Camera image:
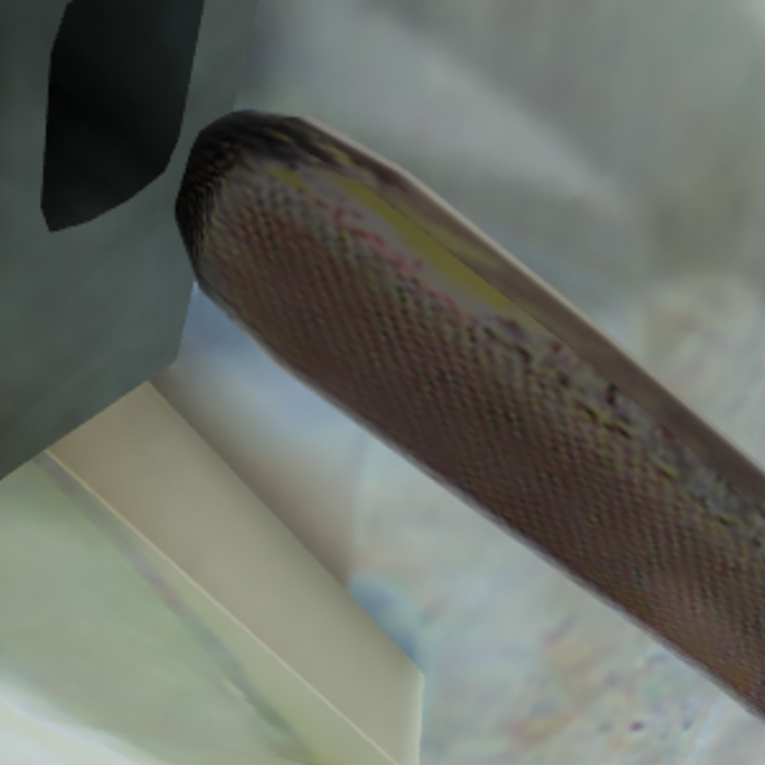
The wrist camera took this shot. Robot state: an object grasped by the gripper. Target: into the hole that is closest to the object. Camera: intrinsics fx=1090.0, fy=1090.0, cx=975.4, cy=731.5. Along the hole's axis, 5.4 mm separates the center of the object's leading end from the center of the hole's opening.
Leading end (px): (209, 166)
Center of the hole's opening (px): (122, 100)
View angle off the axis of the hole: 67°
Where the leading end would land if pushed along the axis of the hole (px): (145, 112)
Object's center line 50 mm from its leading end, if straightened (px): (696, 567)

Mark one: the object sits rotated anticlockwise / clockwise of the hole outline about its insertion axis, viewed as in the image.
clockwise

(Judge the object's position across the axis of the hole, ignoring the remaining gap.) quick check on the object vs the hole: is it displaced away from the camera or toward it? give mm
away from the camera, 4 mm

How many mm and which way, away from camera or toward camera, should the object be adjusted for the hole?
4 mm toward the camera.

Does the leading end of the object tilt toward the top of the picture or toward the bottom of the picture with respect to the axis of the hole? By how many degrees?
Down, 1°

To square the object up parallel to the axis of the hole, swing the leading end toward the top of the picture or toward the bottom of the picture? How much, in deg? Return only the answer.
Up, 1°

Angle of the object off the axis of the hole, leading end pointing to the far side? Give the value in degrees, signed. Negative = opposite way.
0
